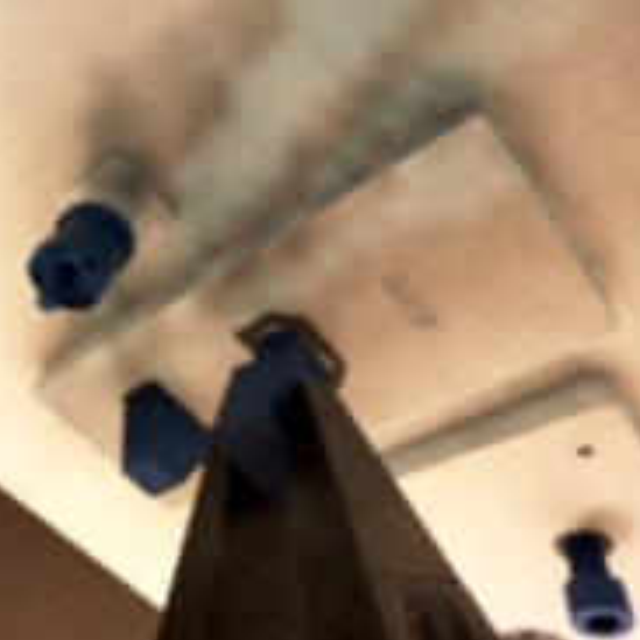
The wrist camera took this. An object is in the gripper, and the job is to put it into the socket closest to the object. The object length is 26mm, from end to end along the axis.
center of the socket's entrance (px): (296, 357)
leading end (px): (299, 359)
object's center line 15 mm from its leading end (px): (285, 415)
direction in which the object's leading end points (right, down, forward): [0.21, -0.56, 0.80]
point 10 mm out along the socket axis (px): (289, 391)
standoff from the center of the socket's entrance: 3.3 mm
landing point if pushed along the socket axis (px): (302, 349)
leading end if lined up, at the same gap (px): (294, 367)
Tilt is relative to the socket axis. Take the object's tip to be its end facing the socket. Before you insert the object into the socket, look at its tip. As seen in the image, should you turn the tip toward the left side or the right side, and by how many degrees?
The left side, 2 degrees
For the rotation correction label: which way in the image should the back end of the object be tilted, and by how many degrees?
Right, 2°
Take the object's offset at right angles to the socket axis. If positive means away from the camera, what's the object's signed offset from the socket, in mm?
-2.4 mm
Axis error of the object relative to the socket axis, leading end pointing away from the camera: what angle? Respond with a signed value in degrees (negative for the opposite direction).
-1
